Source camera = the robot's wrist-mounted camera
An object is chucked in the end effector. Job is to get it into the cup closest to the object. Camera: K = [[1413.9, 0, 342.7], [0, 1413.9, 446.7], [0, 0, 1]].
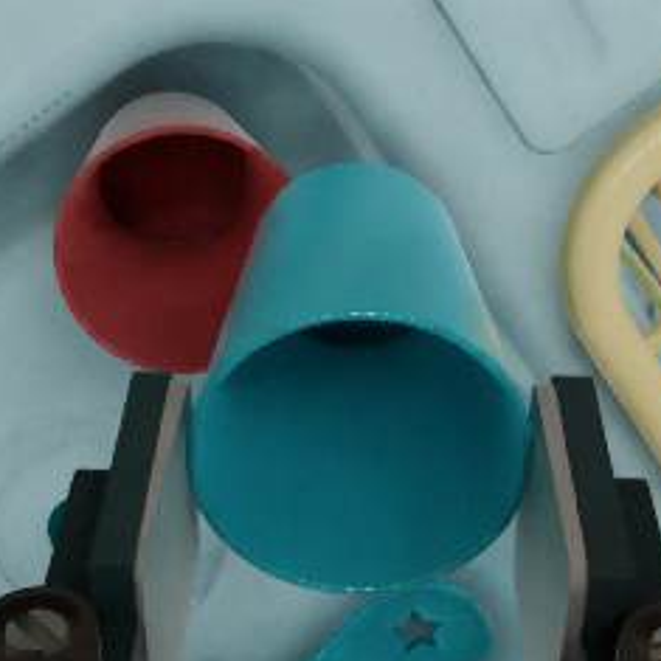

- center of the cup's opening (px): (185, 255)
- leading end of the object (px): (355, 257)
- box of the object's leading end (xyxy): [252, 161, 458, 346]
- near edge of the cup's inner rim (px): (144, 139)
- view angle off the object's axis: 27°
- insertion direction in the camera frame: [-0.15, -0.43, 0.89]
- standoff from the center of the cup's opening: 18.2 mm
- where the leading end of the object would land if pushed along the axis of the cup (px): (338, 223)

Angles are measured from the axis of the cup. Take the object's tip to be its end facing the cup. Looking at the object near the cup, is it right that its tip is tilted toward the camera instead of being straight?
Yes

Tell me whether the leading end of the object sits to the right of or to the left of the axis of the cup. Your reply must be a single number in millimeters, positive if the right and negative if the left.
25.1

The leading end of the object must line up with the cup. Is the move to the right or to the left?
left

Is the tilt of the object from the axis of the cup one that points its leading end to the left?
no
